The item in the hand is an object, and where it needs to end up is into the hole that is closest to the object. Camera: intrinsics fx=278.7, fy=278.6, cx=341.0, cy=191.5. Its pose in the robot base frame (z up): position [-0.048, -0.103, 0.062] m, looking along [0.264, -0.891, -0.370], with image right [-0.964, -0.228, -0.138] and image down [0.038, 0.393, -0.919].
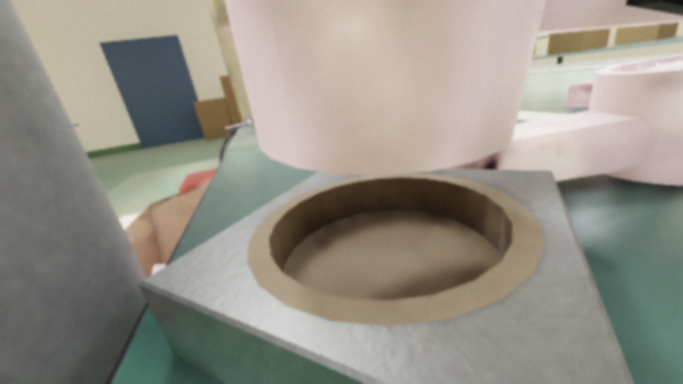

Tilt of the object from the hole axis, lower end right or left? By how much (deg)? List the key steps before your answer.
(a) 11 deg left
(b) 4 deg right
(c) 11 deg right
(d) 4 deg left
Lower end at (377, 125)
20 mm back along its center line: (376, 36)
If it were straight, that would be at (370, 37)
The difference has a component of 6.7 px right
At about 4.5 px/mm, that's 6.7 / 4.5 = 1.5 mm
Its top leans asin(1.5 / 20) = 4° that way, so its lower end points left
So: d
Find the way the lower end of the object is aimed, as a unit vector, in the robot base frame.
[0.09, -0.09, -0.99]
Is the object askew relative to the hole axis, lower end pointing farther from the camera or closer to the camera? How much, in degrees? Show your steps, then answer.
If it were straight, the object would be seen about 81° from end-on
It's seen about 75° from end-on
Its top leans 81 - 75 = 6° closer to the camera, so its lower end points farther from the camera
So: 6 deg farther
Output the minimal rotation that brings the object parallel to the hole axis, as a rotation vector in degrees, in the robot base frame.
[5, 5, 0]
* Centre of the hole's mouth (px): (381, 216)
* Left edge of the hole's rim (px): (274, 225)
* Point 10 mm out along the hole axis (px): (378, 185)
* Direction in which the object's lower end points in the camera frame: [0.07, 0.88, 0.47]
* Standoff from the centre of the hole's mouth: 26.2 mm
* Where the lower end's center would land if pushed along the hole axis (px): (385, 216)
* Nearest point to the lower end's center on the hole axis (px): (373, 126)
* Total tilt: 7 deg
